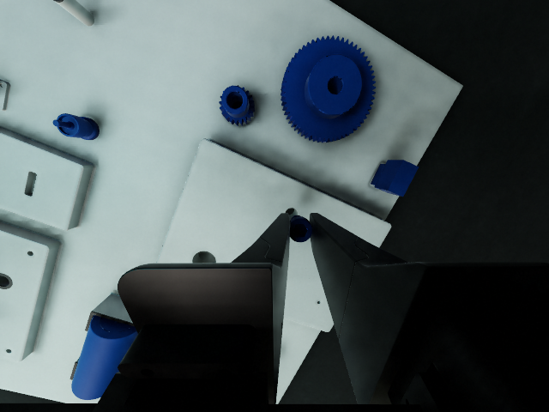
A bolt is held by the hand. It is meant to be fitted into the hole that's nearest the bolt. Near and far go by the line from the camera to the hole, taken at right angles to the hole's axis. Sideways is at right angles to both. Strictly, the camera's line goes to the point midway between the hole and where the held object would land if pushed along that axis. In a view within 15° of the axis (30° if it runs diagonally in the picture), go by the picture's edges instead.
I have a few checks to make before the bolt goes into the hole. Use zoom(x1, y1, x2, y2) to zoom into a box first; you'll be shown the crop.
zoom(250, 170, 350, 270)
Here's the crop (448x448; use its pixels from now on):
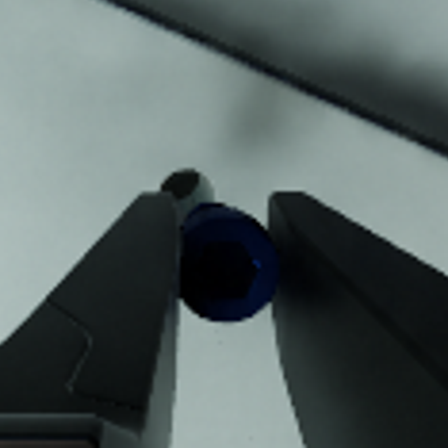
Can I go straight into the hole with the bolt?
Not yet. Swing the bolt's back end 2.2° right and 10.0° away from the camera, pivoting on its leading end. Move the bolt 0.8 mm left and 2.0 mm toward the camera. Then slide it straight in.
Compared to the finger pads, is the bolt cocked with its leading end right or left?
right
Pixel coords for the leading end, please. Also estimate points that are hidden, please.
(211, 228)
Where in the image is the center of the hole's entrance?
(186, 197)
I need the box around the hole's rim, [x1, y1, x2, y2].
[158, 169, 214, 223]
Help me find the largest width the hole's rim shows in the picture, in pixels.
56
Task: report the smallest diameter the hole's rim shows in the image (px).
53
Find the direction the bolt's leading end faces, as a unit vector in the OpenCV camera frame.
[0.05, -0.10, 0.99]
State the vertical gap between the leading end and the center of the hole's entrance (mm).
12.7
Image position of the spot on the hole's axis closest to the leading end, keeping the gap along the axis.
(199, 220)
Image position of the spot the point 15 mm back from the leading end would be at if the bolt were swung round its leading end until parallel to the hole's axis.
(231, 262)
